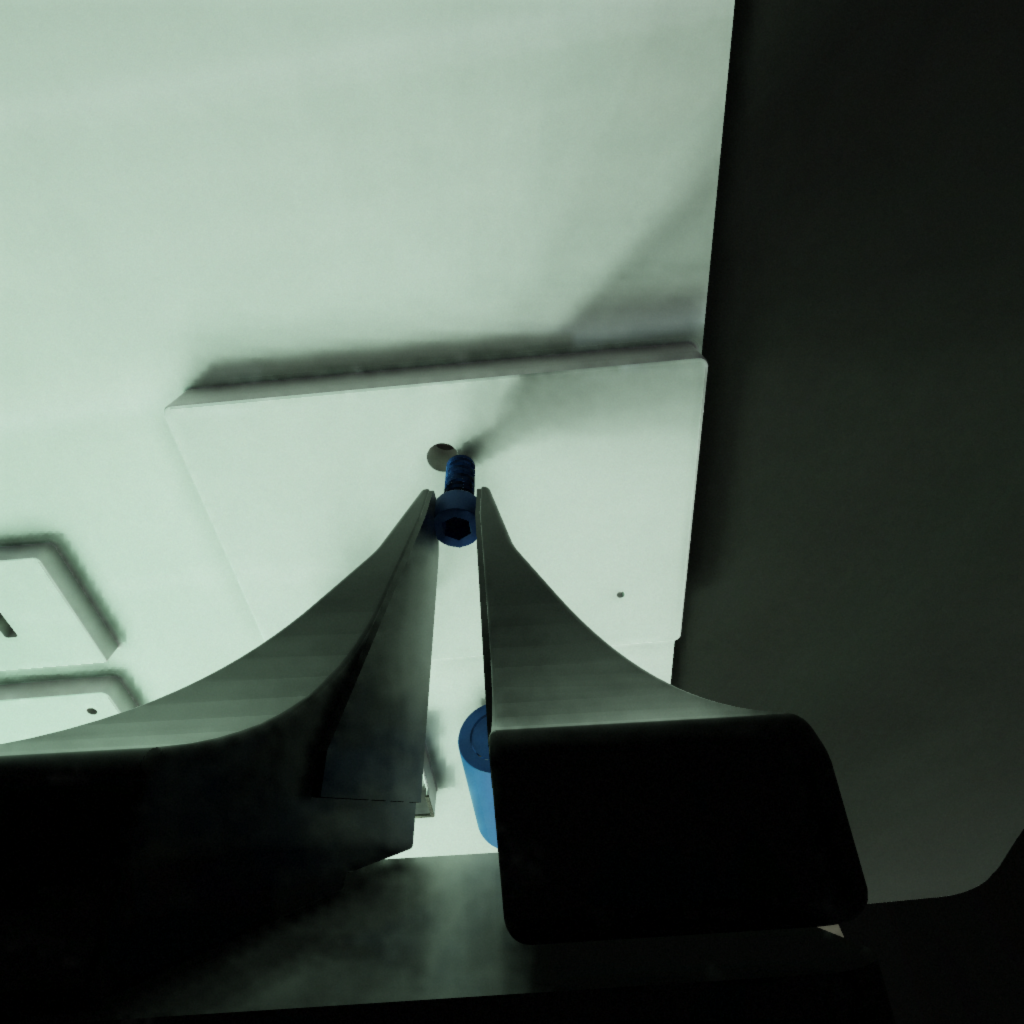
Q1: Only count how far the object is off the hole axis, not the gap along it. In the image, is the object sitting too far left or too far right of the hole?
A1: Right
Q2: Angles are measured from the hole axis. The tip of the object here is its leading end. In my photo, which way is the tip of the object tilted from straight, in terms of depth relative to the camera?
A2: Toward the camera
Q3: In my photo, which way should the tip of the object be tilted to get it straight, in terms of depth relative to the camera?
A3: Away from the camera
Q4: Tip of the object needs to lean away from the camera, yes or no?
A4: Yes
